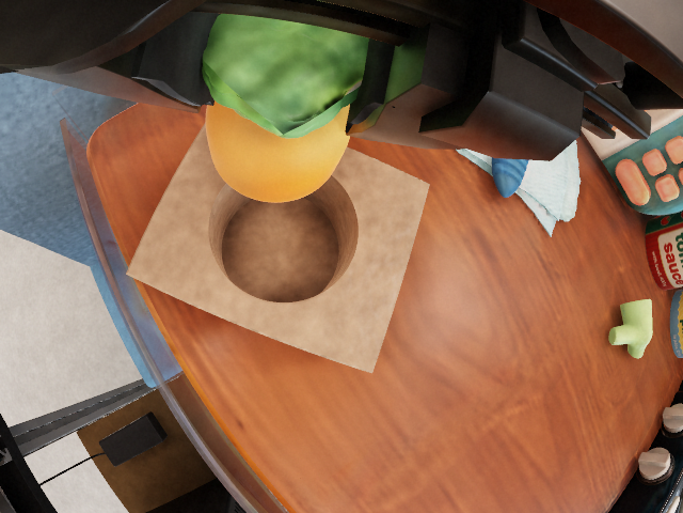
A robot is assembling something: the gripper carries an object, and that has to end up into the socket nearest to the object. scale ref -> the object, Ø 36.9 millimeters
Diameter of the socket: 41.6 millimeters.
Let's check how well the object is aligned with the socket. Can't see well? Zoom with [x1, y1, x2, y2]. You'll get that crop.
[50, 0, 470, 420]
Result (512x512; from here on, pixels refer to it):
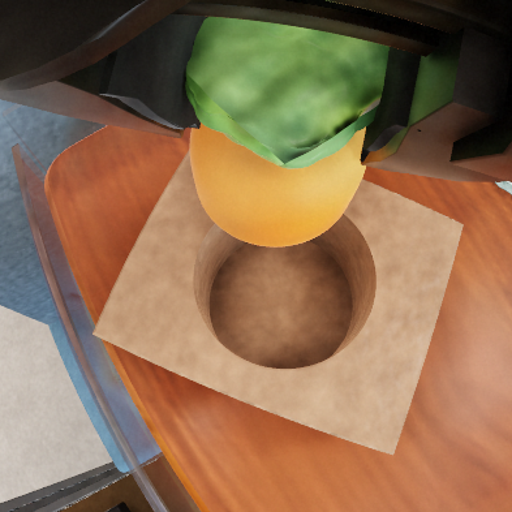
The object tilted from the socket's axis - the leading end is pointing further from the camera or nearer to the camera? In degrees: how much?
further, 5°
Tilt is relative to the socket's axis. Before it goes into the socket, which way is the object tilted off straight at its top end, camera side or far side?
Camera side
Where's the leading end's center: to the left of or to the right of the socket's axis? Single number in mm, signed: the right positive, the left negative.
-5
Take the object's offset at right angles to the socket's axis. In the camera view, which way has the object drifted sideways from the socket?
To the left
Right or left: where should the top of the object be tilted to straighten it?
left
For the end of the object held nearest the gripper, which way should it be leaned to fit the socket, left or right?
left
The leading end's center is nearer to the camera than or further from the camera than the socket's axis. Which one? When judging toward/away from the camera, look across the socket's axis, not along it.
further
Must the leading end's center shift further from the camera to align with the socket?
no
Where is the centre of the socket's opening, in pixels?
(285, 275)
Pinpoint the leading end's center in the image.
(275, 173)
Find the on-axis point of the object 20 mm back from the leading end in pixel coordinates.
(282, 126)
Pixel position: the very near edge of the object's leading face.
(266, 248)
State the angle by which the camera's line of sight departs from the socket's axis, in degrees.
17°
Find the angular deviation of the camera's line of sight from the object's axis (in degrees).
27°
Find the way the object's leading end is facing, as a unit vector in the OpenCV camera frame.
[-0.24, 0.12, 0.96]
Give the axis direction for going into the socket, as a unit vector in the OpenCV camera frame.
[-0.21, 0.21, 0.96]
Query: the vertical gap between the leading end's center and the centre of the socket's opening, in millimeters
5 mm
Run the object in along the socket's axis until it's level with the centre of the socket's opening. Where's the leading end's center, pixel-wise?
(274, 183)
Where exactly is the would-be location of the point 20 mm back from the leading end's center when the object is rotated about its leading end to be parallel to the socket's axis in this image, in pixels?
(279, 119)
